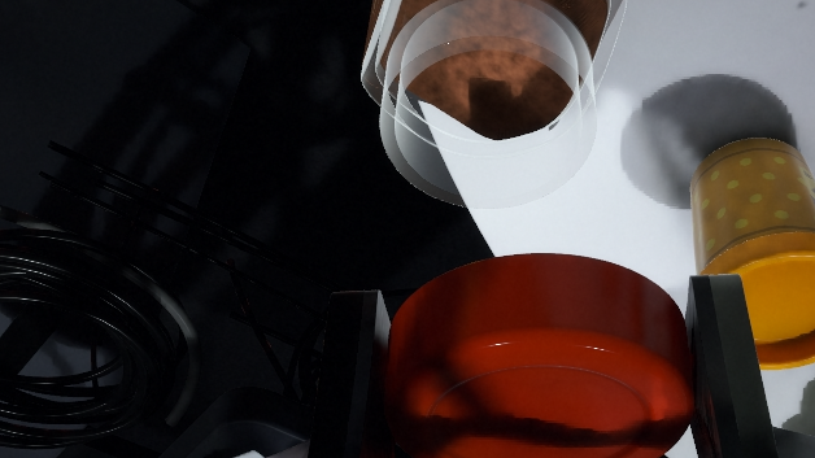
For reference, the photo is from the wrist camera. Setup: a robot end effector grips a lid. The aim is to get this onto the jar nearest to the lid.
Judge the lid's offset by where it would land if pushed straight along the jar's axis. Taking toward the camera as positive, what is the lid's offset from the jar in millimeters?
-6 mm
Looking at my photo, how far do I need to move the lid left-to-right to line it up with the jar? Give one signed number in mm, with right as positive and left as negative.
-7 mm
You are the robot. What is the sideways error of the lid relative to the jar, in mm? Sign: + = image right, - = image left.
+7 mm
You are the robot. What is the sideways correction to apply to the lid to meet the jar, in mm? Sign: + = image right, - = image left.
-7 mm
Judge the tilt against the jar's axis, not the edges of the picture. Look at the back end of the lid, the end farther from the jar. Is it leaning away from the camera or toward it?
Away
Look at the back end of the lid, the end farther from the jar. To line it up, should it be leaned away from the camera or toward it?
Toward it
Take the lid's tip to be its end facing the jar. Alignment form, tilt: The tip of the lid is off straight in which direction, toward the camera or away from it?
The tip is off straight by 6° toward the camera.
